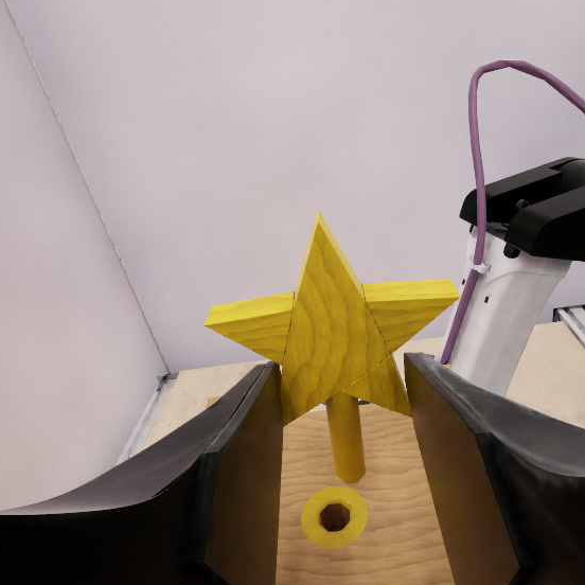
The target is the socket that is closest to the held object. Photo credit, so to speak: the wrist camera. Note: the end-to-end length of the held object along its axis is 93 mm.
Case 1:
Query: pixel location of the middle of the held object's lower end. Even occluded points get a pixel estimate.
[351, 474]
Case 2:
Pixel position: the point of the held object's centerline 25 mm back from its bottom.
[344, 419]
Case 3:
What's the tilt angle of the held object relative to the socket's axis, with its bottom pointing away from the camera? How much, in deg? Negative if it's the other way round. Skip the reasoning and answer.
-0.6
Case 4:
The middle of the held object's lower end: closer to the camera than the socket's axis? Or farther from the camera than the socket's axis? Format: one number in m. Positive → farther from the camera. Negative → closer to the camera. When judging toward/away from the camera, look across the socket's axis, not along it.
+0.0022
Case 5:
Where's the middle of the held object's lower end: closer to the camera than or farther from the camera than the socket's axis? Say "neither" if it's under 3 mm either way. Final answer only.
neither
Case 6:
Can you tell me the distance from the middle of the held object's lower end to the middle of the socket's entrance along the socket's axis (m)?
0.0152
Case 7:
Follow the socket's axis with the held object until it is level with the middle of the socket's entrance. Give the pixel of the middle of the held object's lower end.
[357, 503]
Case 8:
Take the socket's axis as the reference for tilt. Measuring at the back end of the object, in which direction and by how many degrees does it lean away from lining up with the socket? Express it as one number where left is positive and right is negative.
-3.9°
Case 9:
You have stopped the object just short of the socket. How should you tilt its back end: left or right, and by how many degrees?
Left, 3.9°
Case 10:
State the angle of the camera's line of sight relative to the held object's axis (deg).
40.8
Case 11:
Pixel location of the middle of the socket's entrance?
[334, 515]
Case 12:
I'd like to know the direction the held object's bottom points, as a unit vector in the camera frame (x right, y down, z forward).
[0.14, 0.88, 0.46]
